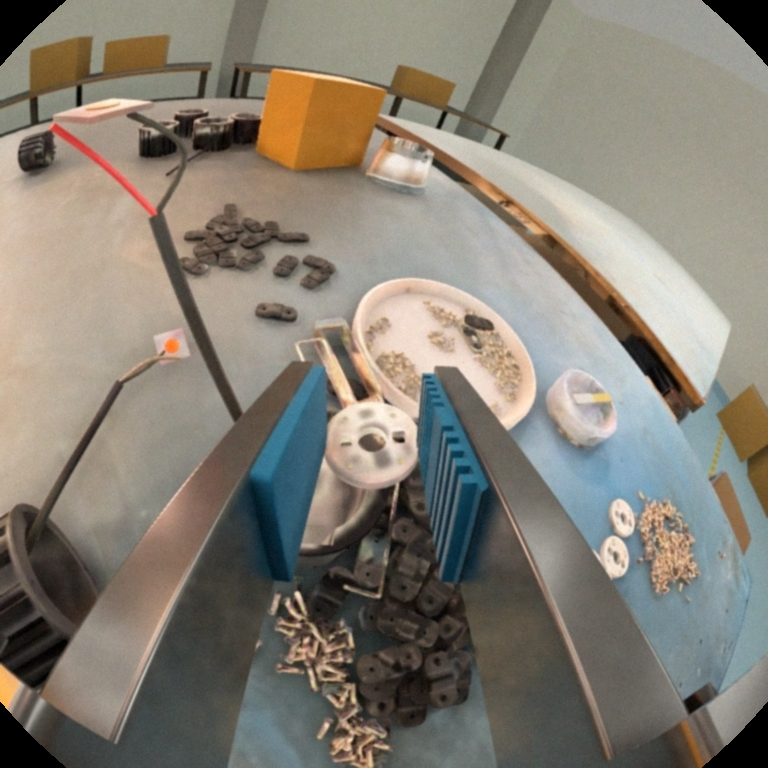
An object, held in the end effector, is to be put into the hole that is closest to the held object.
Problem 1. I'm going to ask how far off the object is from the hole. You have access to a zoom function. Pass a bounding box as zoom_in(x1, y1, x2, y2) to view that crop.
zoom_in(170, 340, 520, 690)
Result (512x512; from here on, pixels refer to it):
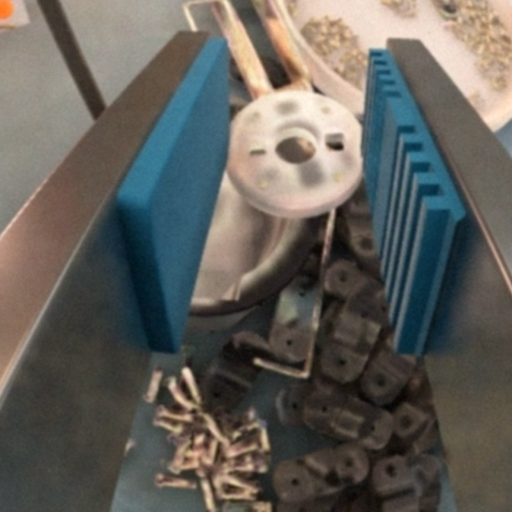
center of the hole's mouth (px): [201, 191]
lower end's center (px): [295, 153]
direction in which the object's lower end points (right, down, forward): [-0.04, 0.68, 0.74]
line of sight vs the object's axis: 32°
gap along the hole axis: 17 mm
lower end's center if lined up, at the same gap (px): [212, 155]
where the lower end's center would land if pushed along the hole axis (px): [273, 189]

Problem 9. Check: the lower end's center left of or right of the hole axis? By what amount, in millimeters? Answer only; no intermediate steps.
right, 13 mm

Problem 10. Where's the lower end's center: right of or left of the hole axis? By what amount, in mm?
right, 13 mm

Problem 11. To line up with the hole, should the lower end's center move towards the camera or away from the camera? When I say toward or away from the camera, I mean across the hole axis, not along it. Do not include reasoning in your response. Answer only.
towards

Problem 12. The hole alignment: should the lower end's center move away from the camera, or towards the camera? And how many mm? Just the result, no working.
towards, 7 mm

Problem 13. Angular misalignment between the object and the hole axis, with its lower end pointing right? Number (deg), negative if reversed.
16

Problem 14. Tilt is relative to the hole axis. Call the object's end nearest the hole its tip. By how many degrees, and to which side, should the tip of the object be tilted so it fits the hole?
16° to the left
